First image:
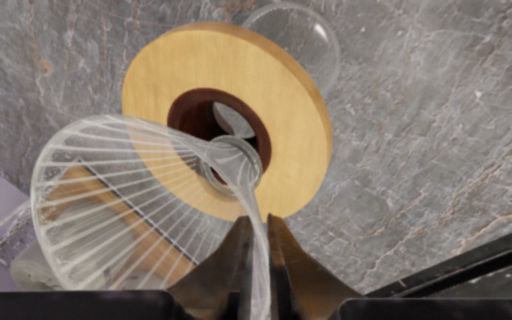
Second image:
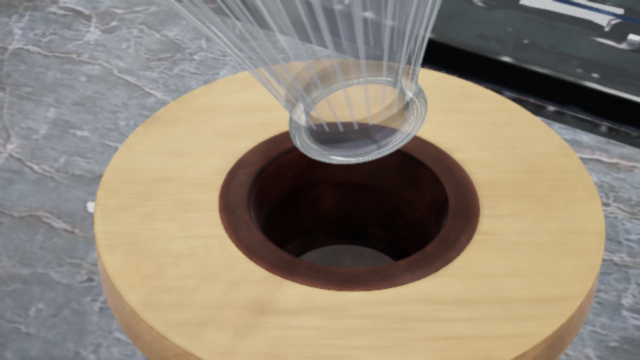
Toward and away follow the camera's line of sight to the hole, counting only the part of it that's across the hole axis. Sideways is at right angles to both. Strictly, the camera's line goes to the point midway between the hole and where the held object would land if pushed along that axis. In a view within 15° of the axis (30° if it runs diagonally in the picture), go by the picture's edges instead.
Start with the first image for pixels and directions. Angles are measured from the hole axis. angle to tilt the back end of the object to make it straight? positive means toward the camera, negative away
-11°
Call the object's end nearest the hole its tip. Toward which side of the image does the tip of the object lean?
Right
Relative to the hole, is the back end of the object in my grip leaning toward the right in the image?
No
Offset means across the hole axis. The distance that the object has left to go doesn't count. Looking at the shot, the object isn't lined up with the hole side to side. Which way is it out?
Right
